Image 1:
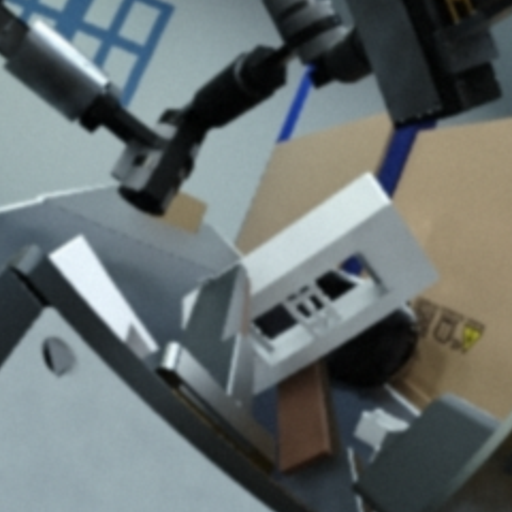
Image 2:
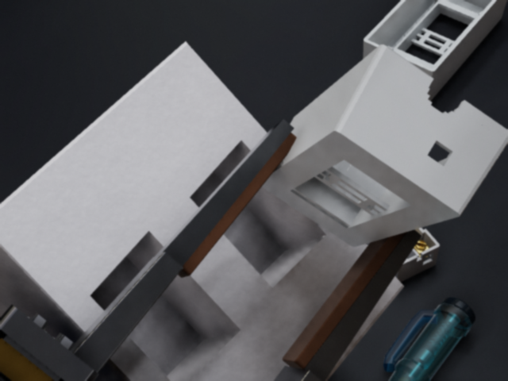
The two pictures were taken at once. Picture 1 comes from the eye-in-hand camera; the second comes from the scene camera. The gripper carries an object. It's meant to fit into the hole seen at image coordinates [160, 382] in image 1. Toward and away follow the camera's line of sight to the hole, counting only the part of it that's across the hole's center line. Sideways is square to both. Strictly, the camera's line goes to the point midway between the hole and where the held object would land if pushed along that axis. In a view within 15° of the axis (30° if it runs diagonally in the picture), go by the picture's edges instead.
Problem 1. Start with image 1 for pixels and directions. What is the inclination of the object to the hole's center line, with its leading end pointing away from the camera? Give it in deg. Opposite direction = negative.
13
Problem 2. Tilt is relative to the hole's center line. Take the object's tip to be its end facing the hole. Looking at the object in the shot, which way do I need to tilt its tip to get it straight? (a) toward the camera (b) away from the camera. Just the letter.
a
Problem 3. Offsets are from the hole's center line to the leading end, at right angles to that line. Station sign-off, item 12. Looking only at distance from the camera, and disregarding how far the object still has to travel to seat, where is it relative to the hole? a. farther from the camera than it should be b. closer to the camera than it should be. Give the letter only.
a
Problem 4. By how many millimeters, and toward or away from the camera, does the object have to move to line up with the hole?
15 mm toward the camera.
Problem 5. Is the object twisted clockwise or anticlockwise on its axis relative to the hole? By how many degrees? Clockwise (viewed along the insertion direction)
13° anticlockwise
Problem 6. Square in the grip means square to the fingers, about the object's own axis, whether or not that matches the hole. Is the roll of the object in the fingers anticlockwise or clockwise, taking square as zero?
anticlockwise
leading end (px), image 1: (213, 351)
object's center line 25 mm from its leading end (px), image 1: (272, 315)
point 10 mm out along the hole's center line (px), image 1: (186, 367)
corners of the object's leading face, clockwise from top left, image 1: (181, 299), (244, 361), (247, 402), (177, 339)
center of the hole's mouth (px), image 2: (258, 214)
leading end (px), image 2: (324, 183)
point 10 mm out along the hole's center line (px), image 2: (272, 207)
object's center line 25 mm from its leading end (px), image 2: (350, 170)
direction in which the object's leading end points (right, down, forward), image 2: [-0.22, 0.14, 0.97]
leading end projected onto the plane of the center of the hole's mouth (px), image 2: (296, 197)
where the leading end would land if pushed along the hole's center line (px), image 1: (171, 375)
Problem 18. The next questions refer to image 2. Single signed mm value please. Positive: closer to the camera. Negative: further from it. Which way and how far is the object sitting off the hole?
-15
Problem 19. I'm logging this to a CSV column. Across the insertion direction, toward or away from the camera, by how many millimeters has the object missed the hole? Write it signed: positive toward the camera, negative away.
-15
